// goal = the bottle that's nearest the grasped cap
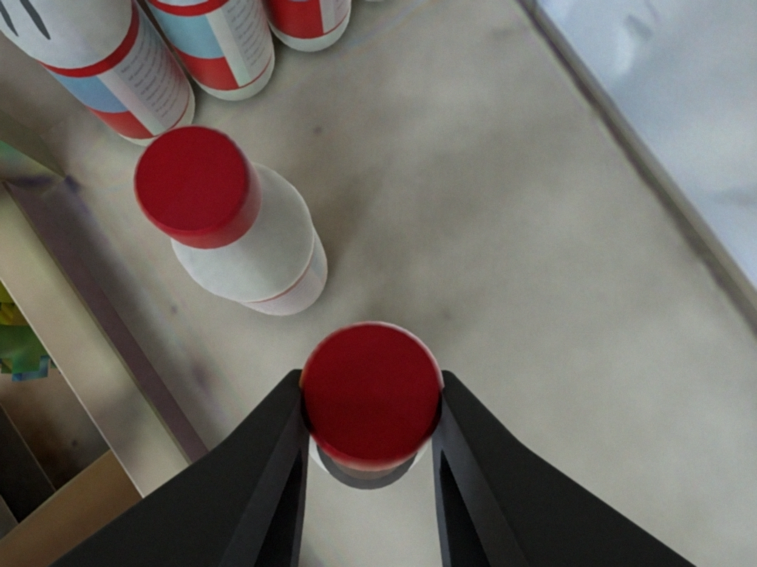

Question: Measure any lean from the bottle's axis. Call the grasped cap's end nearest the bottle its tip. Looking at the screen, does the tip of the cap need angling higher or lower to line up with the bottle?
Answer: Higher

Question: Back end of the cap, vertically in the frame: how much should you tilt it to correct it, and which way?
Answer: 12°, down

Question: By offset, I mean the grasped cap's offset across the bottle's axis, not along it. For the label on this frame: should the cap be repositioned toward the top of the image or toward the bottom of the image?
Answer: Bottom

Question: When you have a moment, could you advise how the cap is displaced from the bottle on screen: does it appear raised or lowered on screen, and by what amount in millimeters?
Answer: Raised, 7.6 mm
